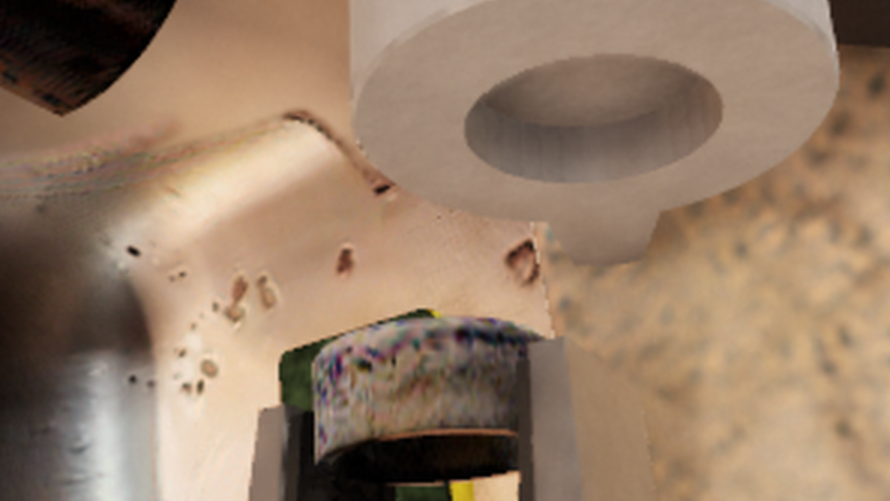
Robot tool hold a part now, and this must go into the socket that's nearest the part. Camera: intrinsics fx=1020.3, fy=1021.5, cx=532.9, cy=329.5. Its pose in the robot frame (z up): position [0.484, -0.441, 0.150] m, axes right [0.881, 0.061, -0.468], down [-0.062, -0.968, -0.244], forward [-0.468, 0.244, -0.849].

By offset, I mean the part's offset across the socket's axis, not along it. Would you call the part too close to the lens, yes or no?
No
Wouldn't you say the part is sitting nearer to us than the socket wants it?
No
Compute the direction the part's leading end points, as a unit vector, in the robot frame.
[-0.16, 0.99, 0.03]
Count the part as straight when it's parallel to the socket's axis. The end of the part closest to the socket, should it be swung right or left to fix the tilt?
It should be swung right.
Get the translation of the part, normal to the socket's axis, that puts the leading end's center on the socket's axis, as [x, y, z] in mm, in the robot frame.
[24.0, 3.3, 1.4]
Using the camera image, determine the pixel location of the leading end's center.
(434, 351)
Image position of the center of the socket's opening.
(593, 126)
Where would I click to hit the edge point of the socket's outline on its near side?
(600, 53)
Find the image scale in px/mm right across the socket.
8.4
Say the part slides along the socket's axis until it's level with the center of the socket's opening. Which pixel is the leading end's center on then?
(429, 182)
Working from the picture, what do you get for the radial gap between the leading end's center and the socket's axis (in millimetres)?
24.3 mm
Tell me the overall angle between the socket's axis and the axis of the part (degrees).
2 deg
